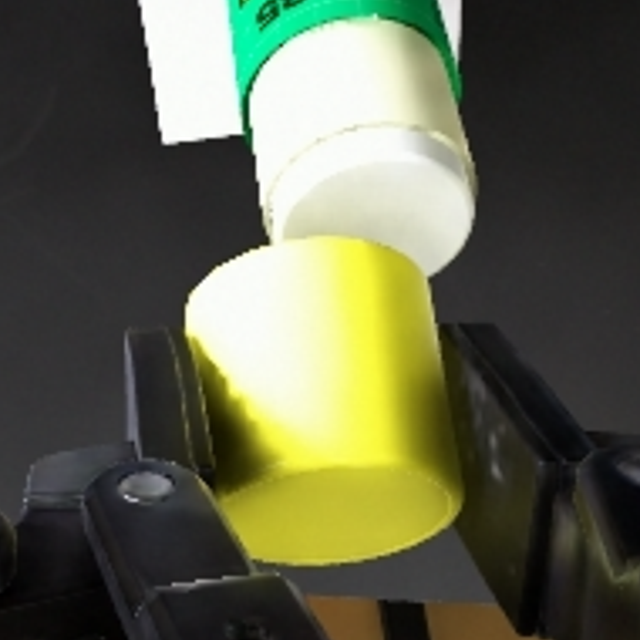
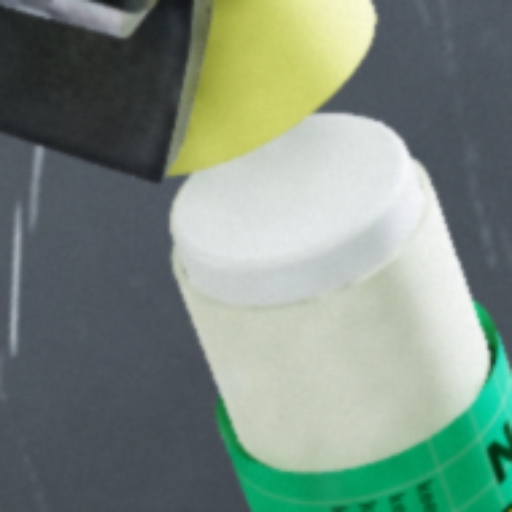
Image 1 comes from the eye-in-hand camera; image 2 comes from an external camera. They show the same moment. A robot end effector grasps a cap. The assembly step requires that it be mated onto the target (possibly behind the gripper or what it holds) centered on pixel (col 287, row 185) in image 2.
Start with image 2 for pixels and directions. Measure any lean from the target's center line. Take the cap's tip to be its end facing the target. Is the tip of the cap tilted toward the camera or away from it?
toward

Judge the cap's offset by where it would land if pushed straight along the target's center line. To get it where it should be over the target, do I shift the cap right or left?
right

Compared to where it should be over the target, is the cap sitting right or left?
left

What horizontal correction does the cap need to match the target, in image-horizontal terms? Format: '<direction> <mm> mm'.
right 0.7 mm

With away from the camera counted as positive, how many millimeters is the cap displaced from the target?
10.6 mm

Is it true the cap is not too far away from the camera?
No

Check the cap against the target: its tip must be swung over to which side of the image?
Left

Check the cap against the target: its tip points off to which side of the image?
Right
